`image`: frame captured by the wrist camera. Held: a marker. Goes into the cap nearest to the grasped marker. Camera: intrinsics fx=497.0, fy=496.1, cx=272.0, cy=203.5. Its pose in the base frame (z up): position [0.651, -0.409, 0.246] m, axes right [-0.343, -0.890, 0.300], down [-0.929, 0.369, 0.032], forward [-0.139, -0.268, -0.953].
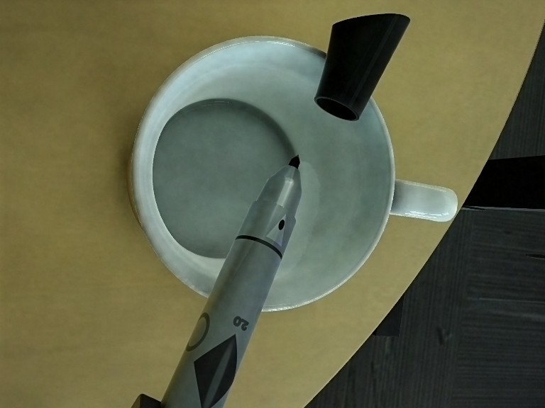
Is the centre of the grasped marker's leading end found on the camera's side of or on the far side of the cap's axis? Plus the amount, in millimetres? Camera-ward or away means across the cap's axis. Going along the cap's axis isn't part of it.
Far side, 3.5 mm
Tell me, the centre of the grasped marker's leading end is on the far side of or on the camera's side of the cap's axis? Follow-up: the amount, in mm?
Far side, 3.5 mm
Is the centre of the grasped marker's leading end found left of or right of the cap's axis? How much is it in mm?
Left, 4.5 mm
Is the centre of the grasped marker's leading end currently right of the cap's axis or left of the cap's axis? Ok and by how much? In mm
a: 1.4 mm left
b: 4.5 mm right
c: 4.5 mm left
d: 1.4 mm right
c
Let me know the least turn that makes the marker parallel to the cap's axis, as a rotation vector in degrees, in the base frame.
[-16, -14, 3]
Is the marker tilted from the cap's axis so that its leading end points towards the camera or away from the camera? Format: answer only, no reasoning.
Away
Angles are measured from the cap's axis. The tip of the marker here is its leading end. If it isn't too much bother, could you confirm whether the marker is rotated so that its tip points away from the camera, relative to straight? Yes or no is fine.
Yes
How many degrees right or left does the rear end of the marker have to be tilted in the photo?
3° left.
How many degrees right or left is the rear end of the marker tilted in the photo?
3° right.
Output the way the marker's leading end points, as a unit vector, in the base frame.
[0.57, -0.74, -0.36]
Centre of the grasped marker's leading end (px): (298, 154)
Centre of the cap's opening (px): (336, 109)
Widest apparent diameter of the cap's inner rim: 43 px
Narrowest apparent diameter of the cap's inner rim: 14 px
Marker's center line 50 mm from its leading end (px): (241, 289)
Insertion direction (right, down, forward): [0.44, -0.89, 0.10]
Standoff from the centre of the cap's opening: 18.4 mm
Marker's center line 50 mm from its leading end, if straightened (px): (229, 291)
